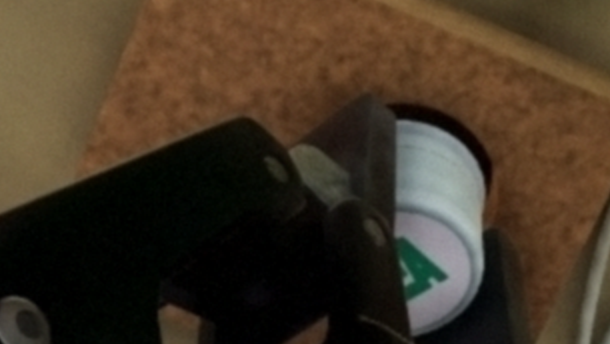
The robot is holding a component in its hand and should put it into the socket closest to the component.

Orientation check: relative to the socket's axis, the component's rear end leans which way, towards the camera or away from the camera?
away
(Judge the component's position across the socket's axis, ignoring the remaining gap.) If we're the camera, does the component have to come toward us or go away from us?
away from us
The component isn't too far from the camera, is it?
No, it isn't.
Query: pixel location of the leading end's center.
(399, 194)
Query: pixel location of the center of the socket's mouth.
(400, 197)
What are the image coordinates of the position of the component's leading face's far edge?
(395, 264)
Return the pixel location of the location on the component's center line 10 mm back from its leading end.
(398, 225)
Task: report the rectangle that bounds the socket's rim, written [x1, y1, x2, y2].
[300, 103, 497, 287]
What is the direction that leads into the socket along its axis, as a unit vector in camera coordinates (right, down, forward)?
[-0.09, -0.22, 0.97]
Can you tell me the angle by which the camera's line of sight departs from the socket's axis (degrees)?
21
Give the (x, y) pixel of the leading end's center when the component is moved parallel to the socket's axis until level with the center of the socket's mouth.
(399, 186)
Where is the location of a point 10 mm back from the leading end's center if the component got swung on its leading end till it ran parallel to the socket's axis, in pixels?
(398, 214)
